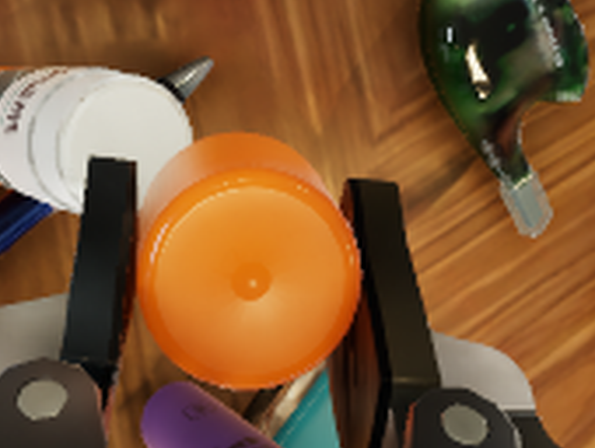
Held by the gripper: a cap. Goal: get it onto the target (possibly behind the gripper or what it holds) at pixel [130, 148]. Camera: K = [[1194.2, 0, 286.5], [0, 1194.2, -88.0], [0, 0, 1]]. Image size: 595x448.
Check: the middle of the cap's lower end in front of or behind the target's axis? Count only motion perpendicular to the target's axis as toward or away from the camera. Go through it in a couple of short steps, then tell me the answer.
Leading end at [236, 228], target at [130, 148]
Gap along the axis ≈ 37.4 mm
Pushed straight on, it lands at [146, 200]
Its miss has a component of 29.0 px away from the viewer
Scale that way ≈ 5.57 px/mm
Offset = 29.0 / 5.57 = 5.2 mm
Answer: behind

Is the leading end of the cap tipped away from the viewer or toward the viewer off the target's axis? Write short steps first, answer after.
Leading end at [236, 228]
20 mm back along its center line: [252, 270]
If it were straight, that would be at [301, 248]
The difference has a component of 38.4 px toward the viewer
At about 7.09 px/mm, that's 38.4 / 7.09 = 5.4 mm
Its rear end leans asin(5.4 / 20) = 16° that way, so its leading end points away from the viewer
Answer: away

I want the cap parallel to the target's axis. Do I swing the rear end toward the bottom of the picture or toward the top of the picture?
up

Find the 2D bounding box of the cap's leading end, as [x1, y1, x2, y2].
[138, 132, 332, 324]

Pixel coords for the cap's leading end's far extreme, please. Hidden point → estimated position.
[328, 257]

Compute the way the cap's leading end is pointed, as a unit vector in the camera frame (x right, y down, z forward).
[-0.14, 0.00, 0.99]

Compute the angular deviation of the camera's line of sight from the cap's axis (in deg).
16°

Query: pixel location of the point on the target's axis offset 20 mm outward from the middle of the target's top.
[173, 157]

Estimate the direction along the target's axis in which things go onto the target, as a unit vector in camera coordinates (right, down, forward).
[-0.45, 0.11, 0.89]
